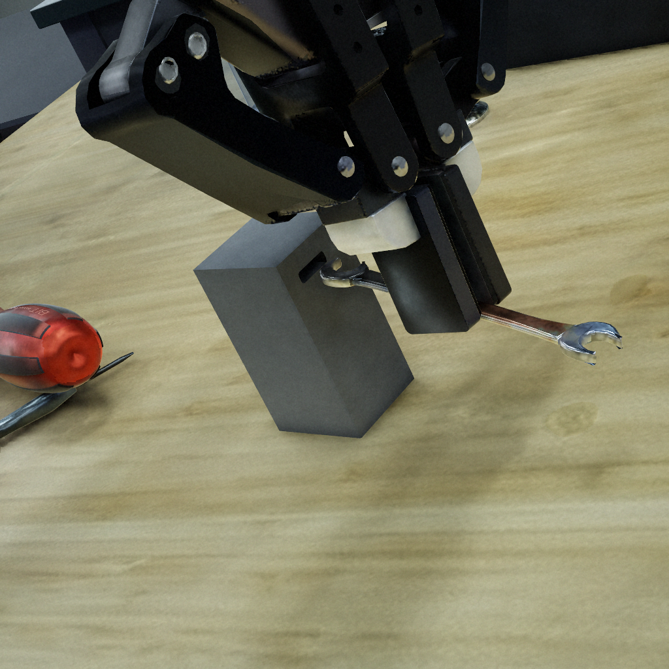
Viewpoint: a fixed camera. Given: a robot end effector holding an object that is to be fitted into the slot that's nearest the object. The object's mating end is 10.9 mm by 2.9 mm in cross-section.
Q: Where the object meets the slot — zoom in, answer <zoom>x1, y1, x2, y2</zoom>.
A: <zoom>270, 210, 400, 340</zoom>
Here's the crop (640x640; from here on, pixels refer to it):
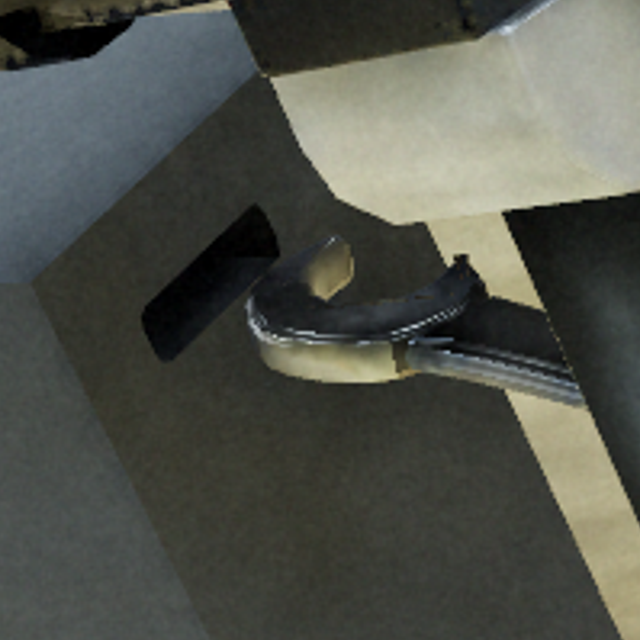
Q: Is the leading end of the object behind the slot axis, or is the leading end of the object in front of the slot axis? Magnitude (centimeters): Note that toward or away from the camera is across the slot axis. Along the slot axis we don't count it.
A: 0.00 cm
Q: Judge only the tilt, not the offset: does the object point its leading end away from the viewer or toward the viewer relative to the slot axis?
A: toward
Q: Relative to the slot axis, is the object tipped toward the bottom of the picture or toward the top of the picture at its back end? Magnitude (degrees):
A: down, 13 degrees
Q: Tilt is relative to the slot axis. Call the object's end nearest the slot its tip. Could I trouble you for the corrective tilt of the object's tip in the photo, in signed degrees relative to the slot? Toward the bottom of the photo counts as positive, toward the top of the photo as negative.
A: +13°
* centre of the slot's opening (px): (210, 283)
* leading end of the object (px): (275, 283)
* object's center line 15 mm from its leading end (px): (485, 342)
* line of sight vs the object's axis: 51 degrees
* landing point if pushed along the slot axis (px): (210, 286)
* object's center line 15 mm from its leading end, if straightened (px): (477, 277)
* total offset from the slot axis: 0.01 cm
